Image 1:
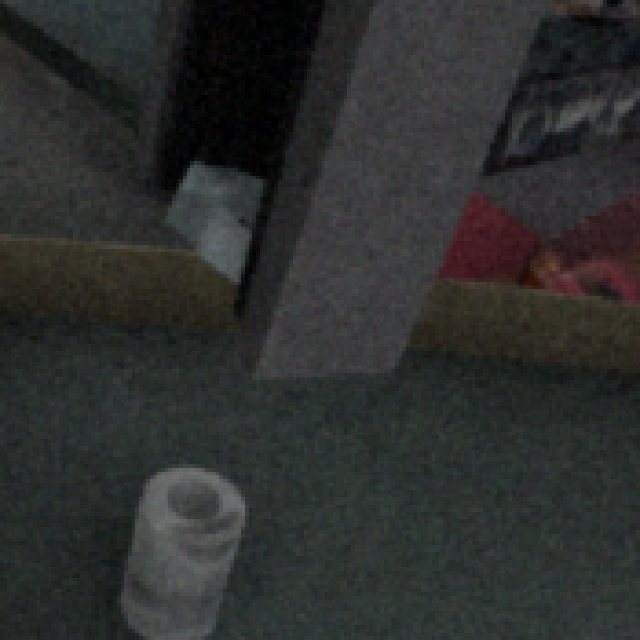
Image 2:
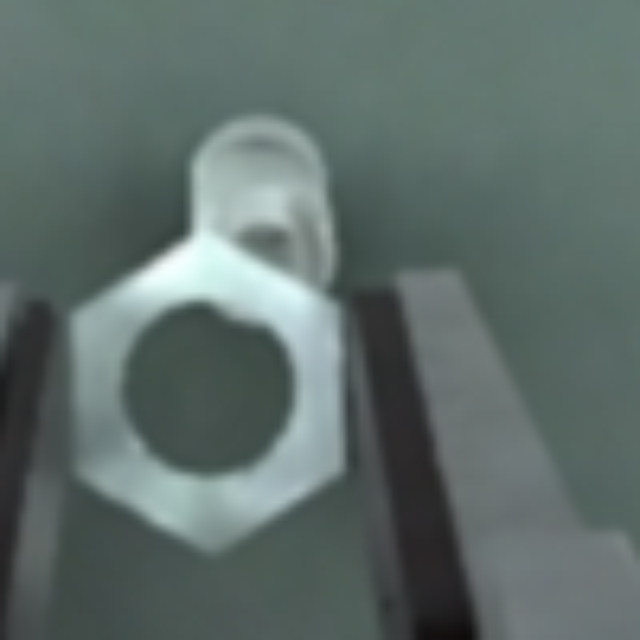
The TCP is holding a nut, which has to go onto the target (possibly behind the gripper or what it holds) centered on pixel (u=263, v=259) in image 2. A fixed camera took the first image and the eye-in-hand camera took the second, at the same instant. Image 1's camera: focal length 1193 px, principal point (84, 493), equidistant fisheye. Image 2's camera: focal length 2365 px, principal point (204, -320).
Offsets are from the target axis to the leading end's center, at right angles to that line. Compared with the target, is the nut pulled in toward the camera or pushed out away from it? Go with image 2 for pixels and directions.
Pulled in
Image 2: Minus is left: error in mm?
-4.2 mm
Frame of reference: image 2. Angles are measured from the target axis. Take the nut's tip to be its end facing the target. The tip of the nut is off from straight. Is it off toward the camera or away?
away
